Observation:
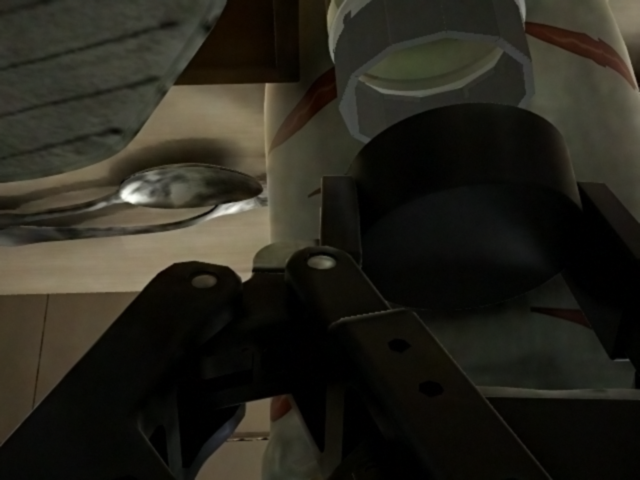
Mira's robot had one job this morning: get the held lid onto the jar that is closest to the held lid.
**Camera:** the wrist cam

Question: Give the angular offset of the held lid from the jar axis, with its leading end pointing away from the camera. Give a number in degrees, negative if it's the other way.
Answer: 6
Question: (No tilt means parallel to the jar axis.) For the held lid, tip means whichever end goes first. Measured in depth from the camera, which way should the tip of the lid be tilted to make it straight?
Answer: Toward the camera
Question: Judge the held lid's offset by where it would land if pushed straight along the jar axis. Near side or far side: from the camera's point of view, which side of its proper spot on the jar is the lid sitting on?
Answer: Far side
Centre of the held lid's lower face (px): (454, 180)
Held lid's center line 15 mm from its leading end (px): (463, 235)
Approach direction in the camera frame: [-0.05, -0.88, 0.48]
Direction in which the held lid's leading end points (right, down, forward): [-0.03, -0.82, 0.57]
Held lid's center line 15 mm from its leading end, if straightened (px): (463, 239)
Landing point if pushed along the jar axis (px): (444, 121)
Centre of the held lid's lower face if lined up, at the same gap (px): (446, 162)
